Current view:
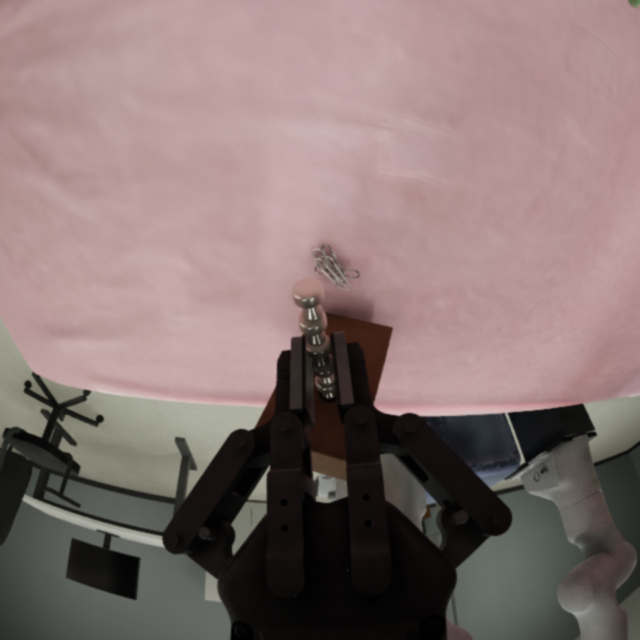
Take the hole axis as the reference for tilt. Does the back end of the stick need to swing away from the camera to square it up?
Yes
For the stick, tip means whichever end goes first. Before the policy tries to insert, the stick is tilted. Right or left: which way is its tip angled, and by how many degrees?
Right, 7.5 degrees
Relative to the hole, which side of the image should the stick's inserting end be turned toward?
Left
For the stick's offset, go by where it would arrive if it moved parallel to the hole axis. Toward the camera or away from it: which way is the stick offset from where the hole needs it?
Toward
